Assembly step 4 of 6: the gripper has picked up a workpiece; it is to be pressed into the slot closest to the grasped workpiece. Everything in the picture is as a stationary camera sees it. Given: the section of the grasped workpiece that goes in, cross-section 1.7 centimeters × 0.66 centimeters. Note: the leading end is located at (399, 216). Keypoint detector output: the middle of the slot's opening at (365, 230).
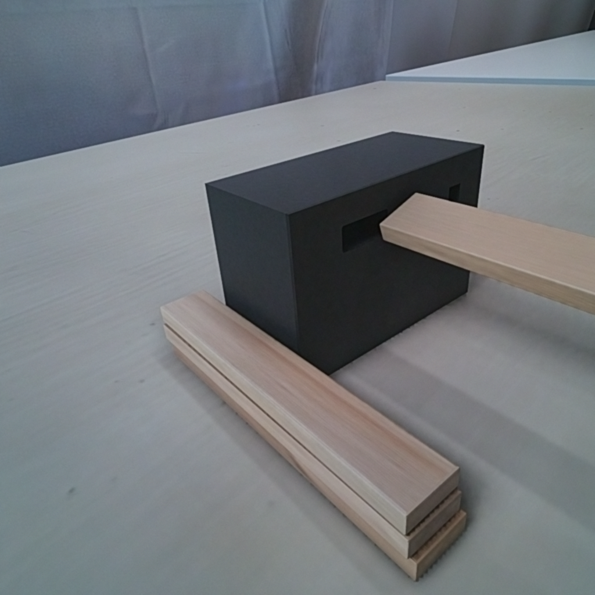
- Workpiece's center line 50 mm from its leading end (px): (567, 266)
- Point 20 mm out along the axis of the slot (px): (420, 250)
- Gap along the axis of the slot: 2.6 mm
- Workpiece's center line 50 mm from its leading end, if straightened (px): (567, 266)
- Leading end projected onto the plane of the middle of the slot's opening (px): (392, 214)
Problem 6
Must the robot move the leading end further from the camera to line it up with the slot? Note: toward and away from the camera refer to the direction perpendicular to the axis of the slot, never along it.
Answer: No
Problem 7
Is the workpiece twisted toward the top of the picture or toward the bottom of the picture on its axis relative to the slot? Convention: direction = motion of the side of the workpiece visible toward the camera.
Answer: Down
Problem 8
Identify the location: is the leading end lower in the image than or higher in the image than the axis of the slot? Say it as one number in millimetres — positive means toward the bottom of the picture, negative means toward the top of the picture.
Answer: -7.2
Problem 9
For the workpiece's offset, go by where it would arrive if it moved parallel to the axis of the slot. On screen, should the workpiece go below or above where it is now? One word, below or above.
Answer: below
